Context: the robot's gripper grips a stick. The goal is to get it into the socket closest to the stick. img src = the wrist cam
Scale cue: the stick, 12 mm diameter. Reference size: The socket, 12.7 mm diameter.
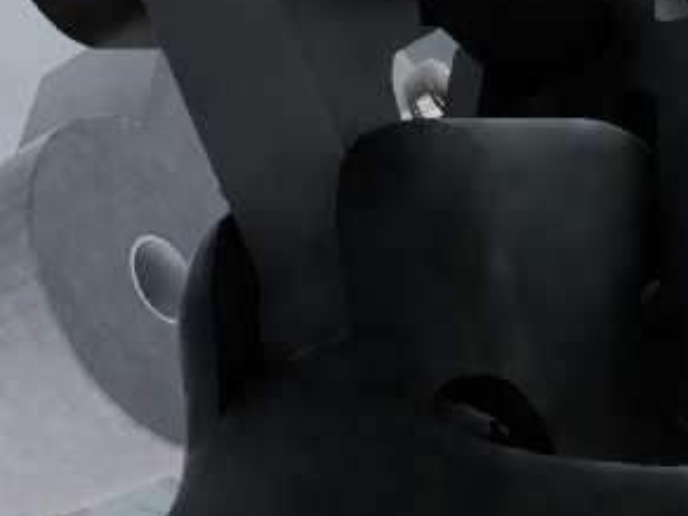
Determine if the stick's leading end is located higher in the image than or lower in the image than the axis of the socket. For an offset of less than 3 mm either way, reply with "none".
Higher

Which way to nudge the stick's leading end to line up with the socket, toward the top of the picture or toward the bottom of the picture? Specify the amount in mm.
Down, 4.2 mm

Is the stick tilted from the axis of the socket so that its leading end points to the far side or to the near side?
Near side

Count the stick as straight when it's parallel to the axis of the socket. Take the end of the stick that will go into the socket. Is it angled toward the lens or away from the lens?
Toward the lens

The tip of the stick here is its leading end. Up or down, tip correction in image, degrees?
Up 4.1°

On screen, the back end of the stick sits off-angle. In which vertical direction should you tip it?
Down

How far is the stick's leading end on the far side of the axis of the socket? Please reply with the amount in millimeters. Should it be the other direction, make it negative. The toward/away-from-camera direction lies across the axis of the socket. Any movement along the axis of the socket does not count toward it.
-0.4

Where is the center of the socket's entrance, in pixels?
(163, 279)

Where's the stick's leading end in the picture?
(422, 115)

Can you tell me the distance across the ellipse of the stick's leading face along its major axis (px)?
89 px

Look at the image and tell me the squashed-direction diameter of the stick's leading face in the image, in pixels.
25 px

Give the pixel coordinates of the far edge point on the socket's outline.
(184, 268)

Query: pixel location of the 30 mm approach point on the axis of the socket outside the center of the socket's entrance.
(321, 201)

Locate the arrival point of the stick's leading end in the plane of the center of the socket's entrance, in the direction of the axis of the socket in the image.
(149, 254)
